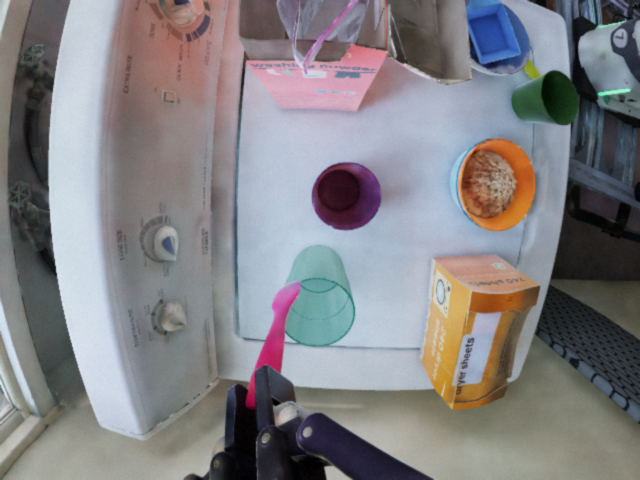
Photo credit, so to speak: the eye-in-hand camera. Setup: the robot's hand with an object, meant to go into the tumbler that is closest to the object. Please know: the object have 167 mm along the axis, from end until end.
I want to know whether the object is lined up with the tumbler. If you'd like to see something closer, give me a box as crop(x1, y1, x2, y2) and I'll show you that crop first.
crop(190, 160, 420, 390)
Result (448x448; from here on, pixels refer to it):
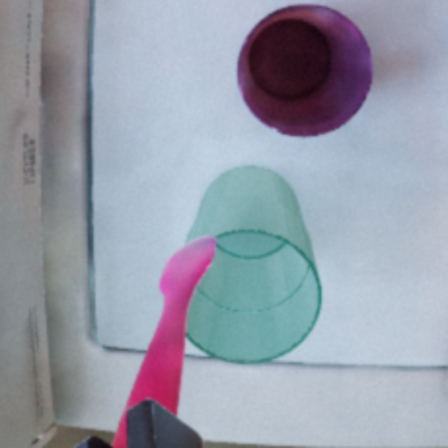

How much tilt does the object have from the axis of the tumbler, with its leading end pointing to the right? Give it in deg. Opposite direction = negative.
0

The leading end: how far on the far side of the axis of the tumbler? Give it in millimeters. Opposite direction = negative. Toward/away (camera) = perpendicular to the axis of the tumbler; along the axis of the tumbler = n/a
-30.9

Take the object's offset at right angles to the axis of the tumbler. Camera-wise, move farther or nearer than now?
Farther
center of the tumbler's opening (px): (246, 300)
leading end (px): (193, 242)
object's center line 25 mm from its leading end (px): (187, 262)
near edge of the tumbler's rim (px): (257, 233)
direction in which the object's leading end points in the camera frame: [0.00, -0.21, 0.98]
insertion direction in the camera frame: [0.01, -0.22, 0.98]
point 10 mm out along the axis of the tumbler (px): (245, 308)
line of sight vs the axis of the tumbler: 26°
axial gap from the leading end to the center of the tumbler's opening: 11.4 mm
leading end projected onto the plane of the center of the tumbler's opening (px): (195, 234)
